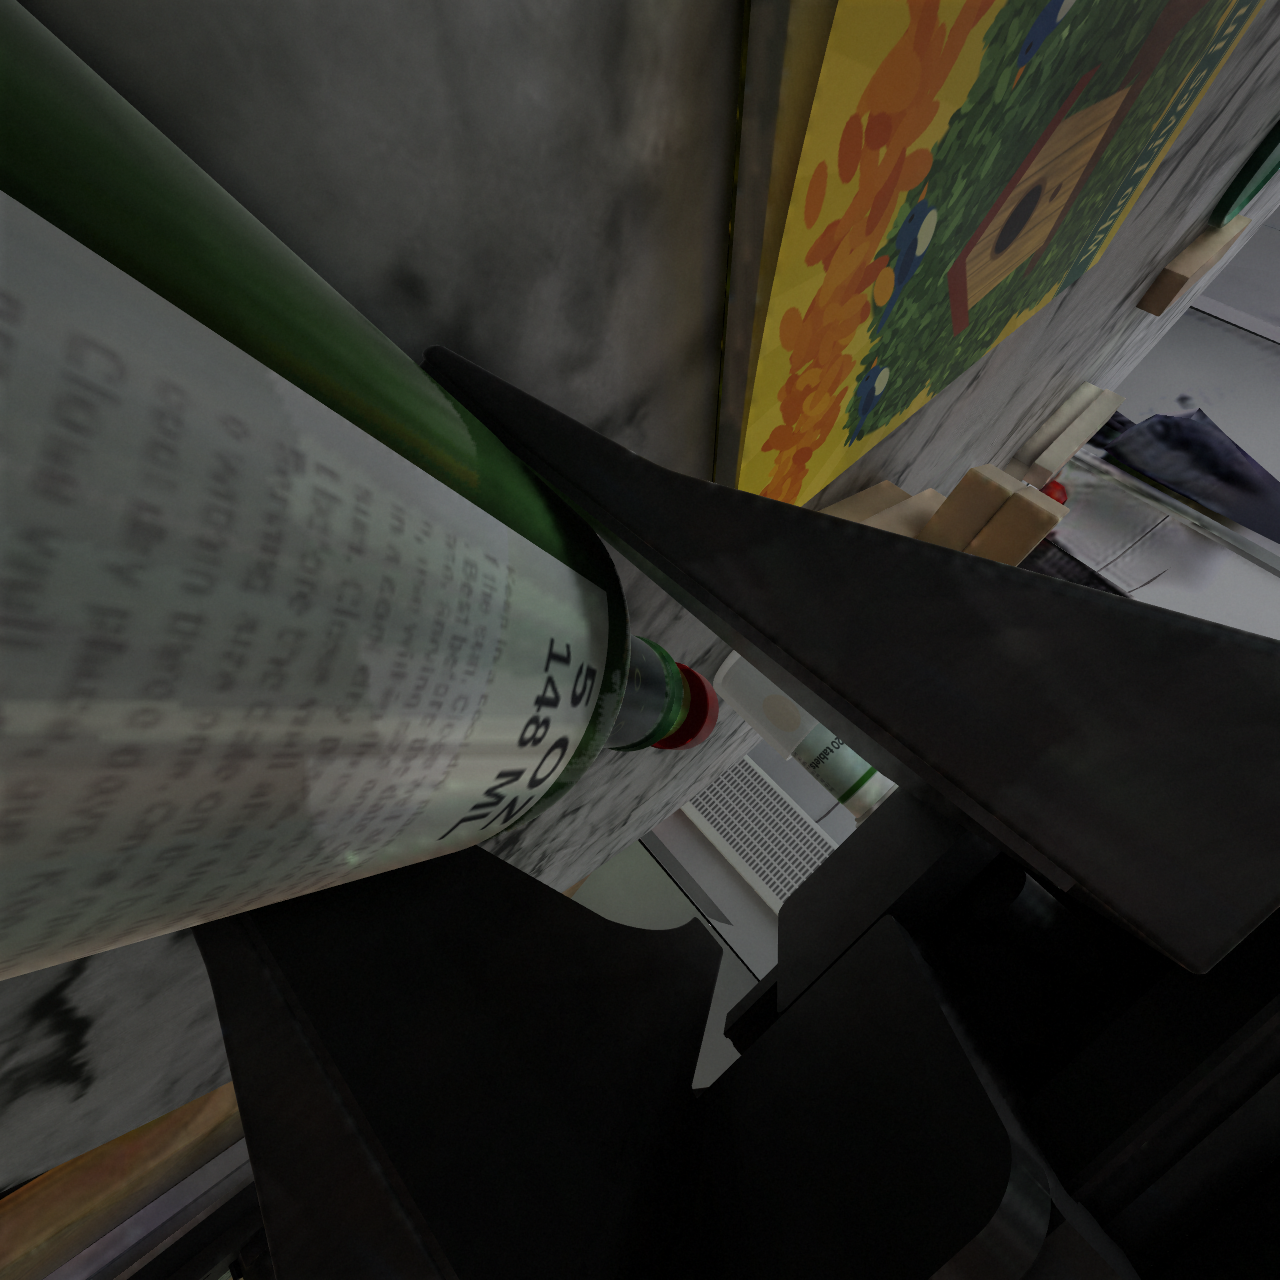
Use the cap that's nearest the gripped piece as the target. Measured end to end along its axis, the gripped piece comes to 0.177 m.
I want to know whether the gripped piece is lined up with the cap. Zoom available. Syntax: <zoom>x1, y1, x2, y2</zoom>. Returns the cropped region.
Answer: <zoom>480, 550, 840, 910</zoom>
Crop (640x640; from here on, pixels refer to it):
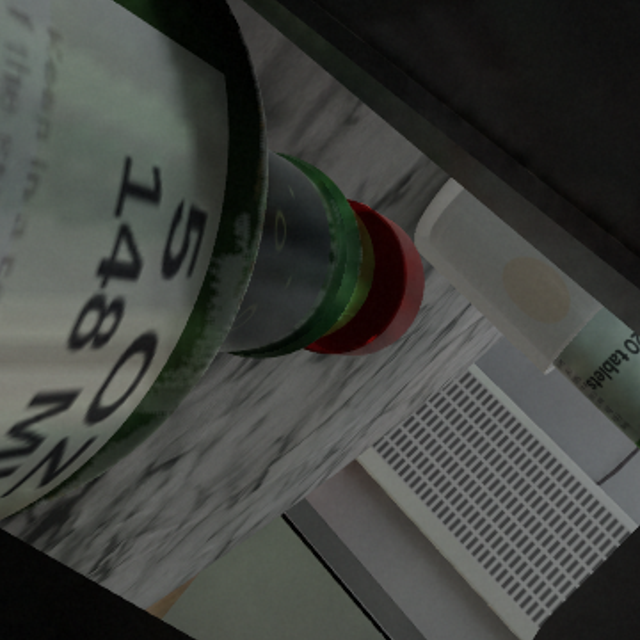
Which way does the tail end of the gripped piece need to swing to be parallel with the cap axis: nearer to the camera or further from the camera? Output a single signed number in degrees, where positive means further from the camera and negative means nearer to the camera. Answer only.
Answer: 1
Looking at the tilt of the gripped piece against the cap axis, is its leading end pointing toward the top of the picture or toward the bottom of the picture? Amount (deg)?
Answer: up, 1°
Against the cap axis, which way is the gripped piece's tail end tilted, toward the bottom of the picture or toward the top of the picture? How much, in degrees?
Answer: down, 1°
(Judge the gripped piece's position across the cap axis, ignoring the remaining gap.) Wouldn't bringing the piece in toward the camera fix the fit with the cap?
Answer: Yes
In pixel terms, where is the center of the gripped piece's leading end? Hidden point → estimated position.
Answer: (301, 263)
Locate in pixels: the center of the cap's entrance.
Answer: (329, 274)
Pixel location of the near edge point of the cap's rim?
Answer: (401, 297)
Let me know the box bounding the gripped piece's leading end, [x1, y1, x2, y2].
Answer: [231, 189, 374, 340]
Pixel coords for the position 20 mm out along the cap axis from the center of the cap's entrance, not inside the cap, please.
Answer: (285, 260)
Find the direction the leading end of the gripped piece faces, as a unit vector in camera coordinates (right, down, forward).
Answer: [0.32, 0.17, 0.93]
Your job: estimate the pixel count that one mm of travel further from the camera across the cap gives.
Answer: 6.4
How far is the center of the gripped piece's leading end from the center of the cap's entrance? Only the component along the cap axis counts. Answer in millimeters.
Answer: 3.0 mm
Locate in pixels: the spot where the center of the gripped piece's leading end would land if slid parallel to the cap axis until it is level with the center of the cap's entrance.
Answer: (307, 265)
